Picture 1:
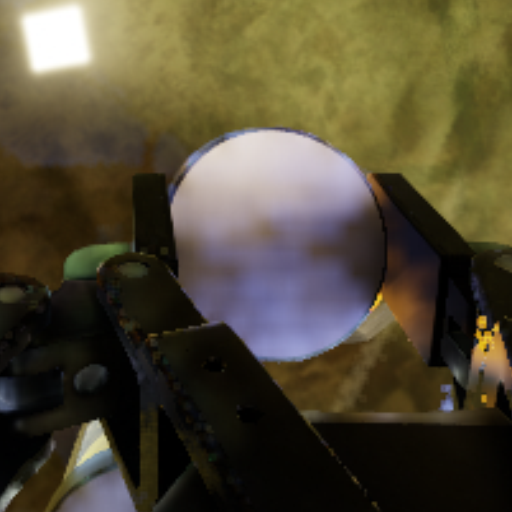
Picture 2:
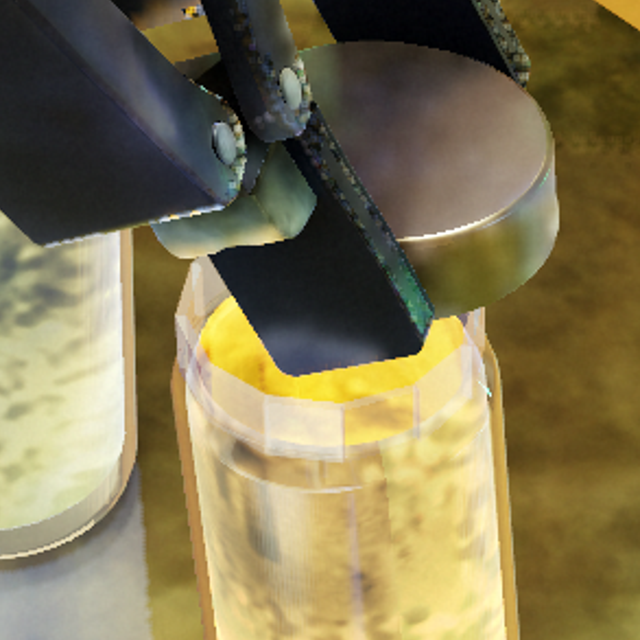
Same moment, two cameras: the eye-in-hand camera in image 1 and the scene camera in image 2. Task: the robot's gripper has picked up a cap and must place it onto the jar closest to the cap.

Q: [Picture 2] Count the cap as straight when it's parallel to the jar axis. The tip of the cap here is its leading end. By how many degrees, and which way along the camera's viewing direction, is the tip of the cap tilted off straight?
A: 3.0° toward the camera

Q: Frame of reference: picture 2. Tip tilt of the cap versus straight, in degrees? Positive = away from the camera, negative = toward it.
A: -3.0°

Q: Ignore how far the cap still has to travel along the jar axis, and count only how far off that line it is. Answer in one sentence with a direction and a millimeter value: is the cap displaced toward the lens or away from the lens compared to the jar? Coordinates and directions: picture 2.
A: It is displaced 13.3 mm away from the lens.

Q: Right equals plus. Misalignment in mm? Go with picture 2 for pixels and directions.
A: 7.1 mm

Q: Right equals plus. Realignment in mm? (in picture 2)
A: -7.1 mm

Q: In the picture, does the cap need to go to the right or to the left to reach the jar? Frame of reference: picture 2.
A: It needs to go to the left.
